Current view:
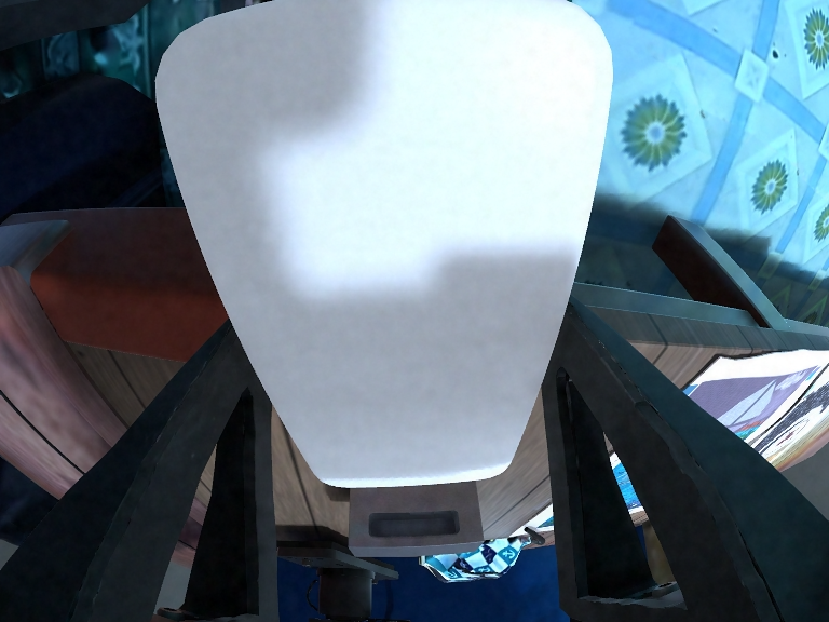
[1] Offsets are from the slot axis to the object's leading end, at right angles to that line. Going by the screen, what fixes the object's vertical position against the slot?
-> Bring it higher
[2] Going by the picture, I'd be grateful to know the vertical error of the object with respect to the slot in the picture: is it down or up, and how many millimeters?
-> Down, 16.0 mm
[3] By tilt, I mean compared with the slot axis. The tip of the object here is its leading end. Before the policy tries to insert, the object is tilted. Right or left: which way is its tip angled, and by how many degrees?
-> Right, 3 degrees
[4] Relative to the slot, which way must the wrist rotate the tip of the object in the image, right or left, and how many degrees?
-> Left, 3 degrees
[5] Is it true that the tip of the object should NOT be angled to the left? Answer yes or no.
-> no
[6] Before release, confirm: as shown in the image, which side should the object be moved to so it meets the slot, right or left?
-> Right
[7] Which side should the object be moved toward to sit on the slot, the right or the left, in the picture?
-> right
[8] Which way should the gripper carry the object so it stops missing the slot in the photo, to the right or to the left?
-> It should carry it to the right.
